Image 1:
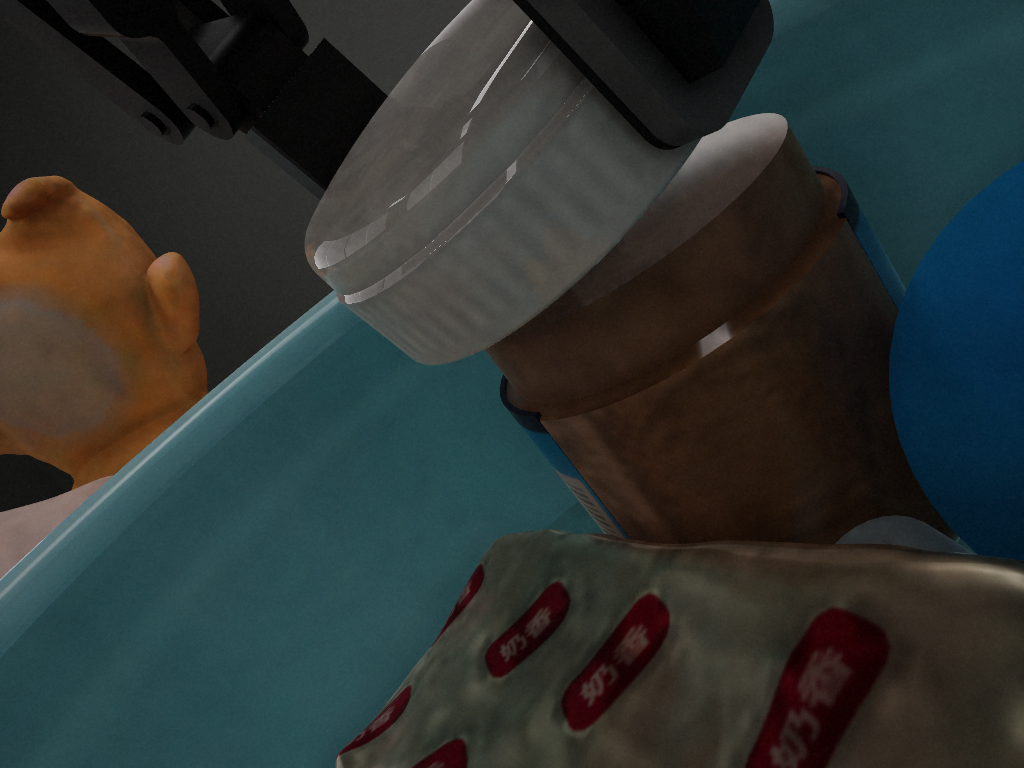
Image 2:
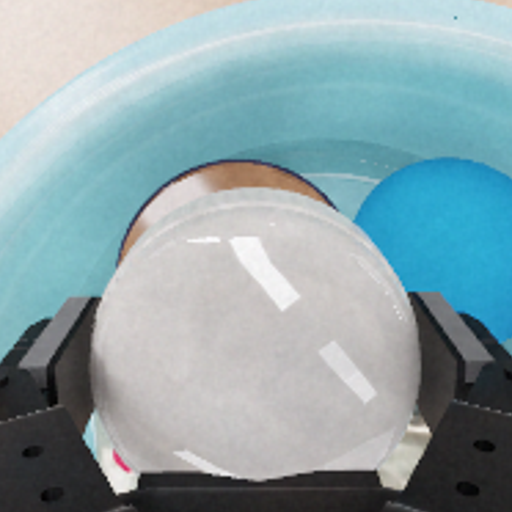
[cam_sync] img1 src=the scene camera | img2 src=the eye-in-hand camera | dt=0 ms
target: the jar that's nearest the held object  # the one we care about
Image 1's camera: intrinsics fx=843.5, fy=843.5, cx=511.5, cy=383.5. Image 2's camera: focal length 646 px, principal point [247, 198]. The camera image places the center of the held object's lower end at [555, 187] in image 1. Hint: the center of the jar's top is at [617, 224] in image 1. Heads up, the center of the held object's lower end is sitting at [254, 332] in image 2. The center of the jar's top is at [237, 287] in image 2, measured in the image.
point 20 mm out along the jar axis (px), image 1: [550, 124]
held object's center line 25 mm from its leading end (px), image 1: [437, 71]
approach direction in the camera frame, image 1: [0.58, 0.75, 0.31]
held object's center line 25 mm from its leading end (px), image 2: [255, 384]
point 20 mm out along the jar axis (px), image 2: [235, 298]
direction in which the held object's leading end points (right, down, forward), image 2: [0.00, -0.21, 0.98]
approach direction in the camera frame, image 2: [0.00, 0.02, 1.00]
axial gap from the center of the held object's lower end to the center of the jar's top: 12.7 mm
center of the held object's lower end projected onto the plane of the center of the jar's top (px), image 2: [253, 323]
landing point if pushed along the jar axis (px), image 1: [599, 252]
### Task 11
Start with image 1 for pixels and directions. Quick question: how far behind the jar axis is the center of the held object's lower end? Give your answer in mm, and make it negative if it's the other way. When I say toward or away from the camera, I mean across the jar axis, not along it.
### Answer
-8.7
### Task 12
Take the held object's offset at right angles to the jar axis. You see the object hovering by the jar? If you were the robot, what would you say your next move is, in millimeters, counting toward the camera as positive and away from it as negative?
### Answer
-8.7 mm
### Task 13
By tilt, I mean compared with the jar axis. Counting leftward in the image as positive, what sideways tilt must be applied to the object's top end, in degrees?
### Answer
-11°
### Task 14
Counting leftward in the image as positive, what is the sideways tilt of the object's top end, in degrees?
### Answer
11°
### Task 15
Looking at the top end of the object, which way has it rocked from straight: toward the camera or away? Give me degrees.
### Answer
Toward the camera, 8°
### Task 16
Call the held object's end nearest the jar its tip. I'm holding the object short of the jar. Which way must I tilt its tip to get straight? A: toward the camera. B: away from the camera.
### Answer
A
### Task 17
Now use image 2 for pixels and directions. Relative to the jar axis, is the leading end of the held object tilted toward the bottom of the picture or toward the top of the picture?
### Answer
up
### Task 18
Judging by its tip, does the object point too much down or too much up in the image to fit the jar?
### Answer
up
